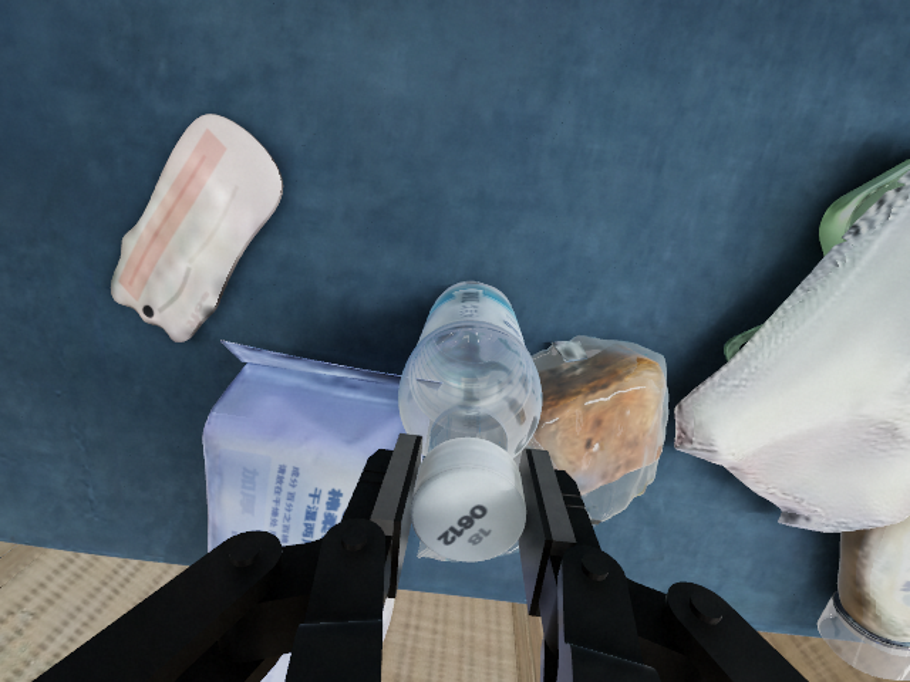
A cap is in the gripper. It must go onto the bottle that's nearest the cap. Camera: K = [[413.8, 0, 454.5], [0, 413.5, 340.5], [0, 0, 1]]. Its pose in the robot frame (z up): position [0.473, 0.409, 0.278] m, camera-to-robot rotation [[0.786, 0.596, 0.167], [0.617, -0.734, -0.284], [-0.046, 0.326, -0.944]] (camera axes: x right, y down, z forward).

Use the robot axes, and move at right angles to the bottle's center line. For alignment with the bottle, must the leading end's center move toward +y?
yes

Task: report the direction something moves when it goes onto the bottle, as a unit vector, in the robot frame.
[0.00, 0.00, -1.00]

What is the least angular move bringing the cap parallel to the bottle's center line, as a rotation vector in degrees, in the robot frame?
[1, 0, 0]

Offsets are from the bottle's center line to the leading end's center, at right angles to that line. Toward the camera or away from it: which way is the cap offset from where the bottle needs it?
Away

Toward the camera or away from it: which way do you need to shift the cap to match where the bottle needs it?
Toward

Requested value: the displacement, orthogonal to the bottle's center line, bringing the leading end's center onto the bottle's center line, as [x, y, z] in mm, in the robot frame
[-1.7, 1.6, 0.0]

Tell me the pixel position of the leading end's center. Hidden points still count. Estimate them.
(468, 480)

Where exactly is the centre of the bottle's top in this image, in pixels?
(467, 467)

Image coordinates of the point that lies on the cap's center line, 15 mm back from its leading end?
(467, 516)

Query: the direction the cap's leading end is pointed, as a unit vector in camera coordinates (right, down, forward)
[0.04, -0.32, 0.95]

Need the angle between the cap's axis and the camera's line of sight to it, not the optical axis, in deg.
37 degrees

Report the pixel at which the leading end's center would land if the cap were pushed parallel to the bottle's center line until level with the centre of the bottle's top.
(468, 474)
